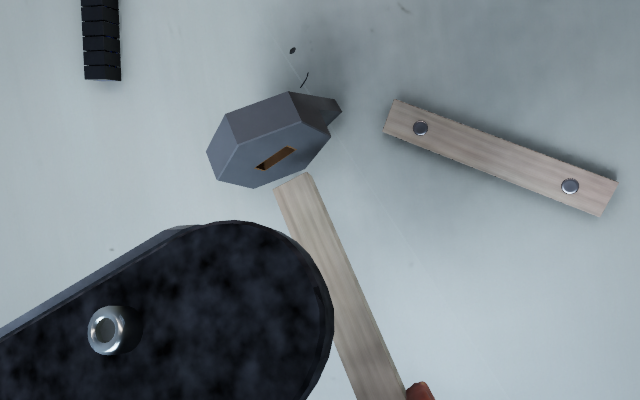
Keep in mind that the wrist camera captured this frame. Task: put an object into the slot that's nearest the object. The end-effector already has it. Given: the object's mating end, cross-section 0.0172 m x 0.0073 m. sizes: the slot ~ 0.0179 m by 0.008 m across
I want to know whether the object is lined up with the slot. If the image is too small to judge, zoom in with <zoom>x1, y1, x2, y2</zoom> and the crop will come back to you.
<zoom>170, 80, 400, 310</zoom>
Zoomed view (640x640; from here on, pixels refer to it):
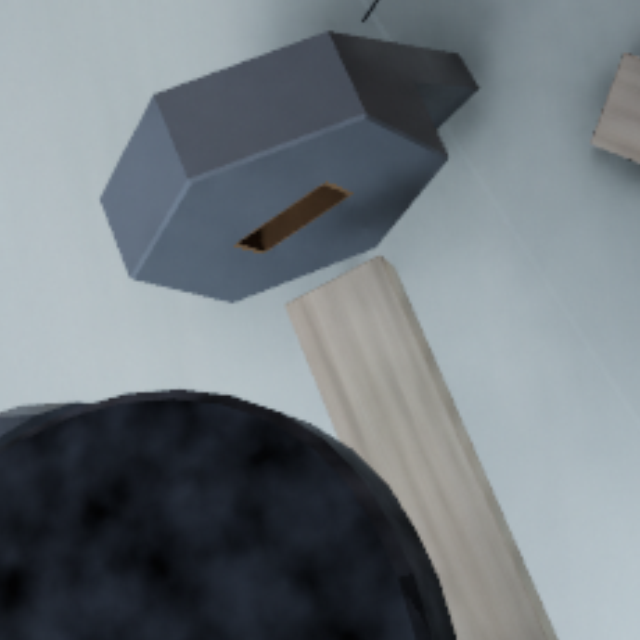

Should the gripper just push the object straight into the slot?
Not yet. Turn the object 11° anticlockwise, as seen from its tail end. Shift the object 2.5 mm to the left and 3.1 mm away from the viewer. Then guide it straight in.
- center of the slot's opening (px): (293, 219)
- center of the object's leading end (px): (339, 284)
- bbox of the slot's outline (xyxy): [237, 184, 349, 251]
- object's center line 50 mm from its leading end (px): (465, 581)
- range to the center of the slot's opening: 22.5 cm
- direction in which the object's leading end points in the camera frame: [-0.38, -0.87, 0.32]
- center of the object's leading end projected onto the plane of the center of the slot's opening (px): (304, 205)
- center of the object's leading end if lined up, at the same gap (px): (327, 297)
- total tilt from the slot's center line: 1°
